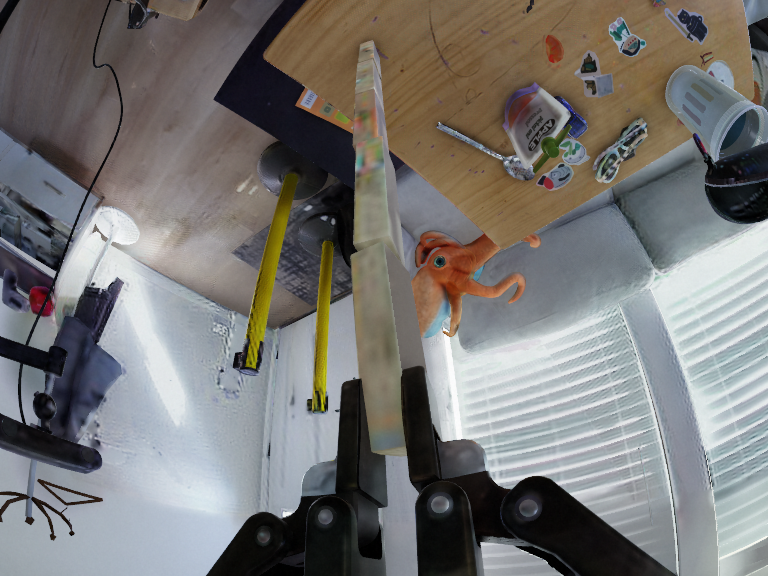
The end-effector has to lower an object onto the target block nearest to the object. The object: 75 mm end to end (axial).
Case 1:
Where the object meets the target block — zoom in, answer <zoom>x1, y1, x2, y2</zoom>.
<zoom>170, 110, 560, 500</zoom>
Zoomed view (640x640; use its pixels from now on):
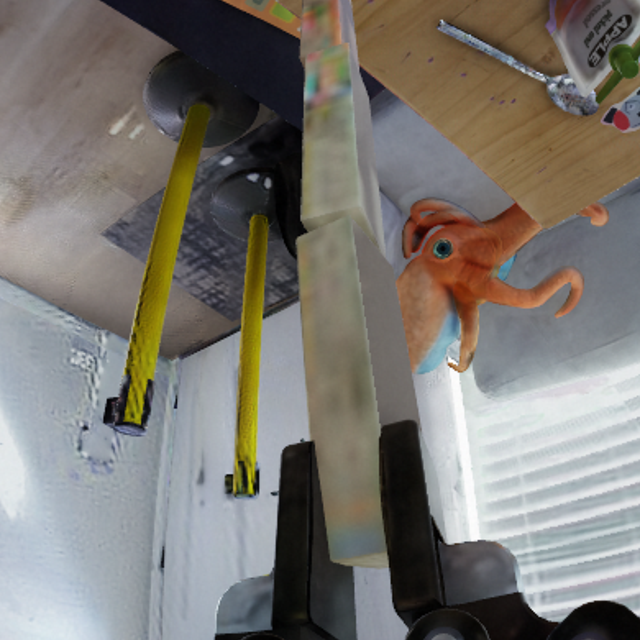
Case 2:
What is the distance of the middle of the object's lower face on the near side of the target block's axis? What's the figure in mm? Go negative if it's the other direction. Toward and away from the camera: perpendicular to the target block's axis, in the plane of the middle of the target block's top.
-2.1
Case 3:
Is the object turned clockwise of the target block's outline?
No.
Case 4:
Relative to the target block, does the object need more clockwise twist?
Yes.
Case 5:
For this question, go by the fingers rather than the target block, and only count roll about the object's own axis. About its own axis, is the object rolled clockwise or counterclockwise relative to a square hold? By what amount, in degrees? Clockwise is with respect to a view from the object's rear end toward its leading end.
counterclockwise, 11°
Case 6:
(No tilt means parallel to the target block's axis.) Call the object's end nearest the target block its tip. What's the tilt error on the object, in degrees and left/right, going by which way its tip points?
3° left
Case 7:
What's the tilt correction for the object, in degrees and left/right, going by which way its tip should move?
3° right
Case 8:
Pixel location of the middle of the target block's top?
(346, 244)
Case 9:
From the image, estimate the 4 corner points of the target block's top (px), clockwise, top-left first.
(299, 220), (360, 204), (388, 266), (333, 278)
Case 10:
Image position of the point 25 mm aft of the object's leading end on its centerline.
(356, 338)
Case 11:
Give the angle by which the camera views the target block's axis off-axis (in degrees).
50°
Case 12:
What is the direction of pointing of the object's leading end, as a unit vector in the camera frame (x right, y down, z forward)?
[-0.10, -0.82, 0.57]
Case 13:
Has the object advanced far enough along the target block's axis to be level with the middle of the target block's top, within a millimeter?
yes
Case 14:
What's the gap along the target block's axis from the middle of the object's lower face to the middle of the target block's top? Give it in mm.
0.9 mm
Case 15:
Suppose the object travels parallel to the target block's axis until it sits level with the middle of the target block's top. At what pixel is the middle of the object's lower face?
(346, 249)
